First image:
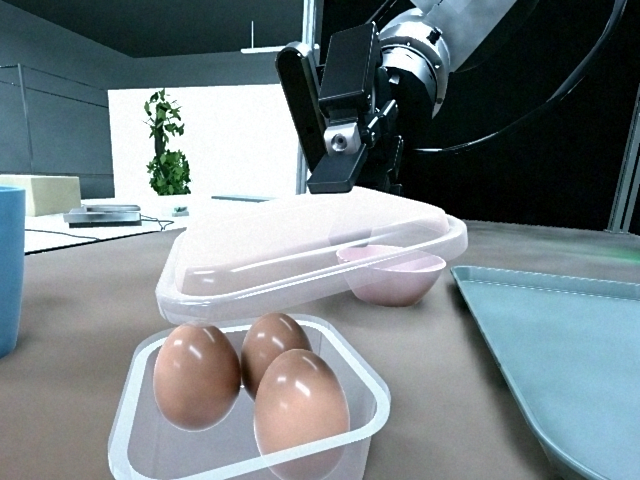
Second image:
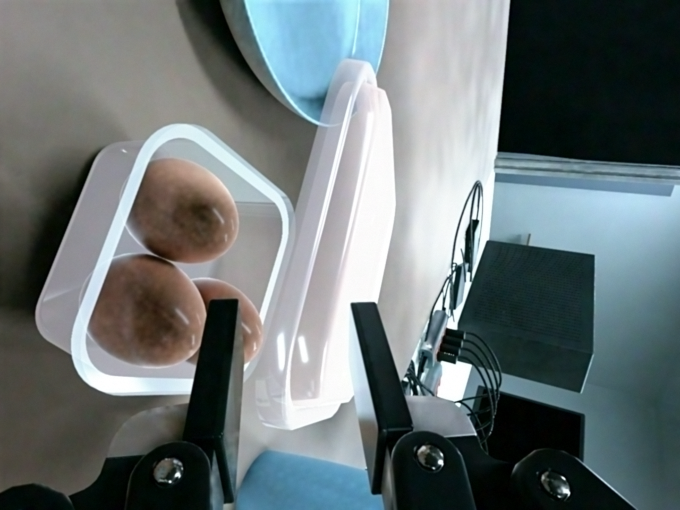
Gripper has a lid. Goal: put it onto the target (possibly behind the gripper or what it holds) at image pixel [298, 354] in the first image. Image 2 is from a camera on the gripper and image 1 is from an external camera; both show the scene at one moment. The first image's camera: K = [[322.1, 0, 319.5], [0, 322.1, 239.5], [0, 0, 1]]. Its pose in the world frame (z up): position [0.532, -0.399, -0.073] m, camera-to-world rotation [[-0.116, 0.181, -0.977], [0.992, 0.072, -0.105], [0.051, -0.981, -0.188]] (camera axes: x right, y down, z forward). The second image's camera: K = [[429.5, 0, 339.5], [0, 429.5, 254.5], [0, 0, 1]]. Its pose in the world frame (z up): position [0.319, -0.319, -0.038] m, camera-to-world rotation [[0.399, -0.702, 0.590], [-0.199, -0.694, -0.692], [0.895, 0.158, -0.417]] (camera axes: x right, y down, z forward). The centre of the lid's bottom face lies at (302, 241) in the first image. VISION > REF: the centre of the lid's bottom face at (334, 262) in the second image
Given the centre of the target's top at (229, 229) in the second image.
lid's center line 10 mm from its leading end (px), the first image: (298, 218)
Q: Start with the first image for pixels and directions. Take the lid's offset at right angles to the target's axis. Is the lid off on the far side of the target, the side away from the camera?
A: Yes
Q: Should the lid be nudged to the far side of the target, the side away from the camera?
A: No
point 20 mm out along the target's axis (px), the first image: (300, 310)
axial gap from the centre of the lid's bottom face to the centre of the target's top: 48.3 mm
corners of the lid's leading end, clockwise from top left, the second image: (348, 16), (374, 194), (326, 411), (234, 434)
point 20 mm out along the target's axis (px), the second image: (271, 237)
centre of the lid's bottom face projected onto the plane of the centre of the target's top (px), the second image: (222, 241)
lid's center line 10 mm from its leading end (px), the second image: (363, 268)
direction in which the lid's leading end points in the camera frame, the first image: [0.14, 0.94, 0.31]
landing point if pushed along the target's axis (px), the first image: (298, 348)
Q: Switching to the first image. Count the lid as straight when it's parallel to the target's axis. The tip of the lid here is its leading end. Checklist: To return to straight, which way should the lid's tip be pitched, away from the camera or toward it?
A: The tip should be pitched 7° toward the camera.
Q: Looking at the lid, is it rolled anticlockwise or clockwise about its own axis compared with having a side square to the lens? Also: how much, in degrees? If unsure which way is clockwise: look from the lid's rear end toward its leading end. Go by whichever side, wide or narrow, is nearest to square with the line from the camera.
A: anticlockwise, 12 degrees
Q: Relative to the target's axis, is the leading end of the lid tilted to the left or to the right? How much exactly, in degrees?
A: right, 11 degrees
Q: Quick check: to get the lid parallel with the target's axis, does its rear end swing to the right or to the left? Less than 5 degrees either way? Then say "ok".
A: right
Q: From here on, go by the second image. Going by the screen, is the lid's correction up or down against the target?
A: The correction is up on the screen.
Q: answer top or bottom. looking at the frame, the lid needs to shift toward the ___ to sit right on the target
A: top
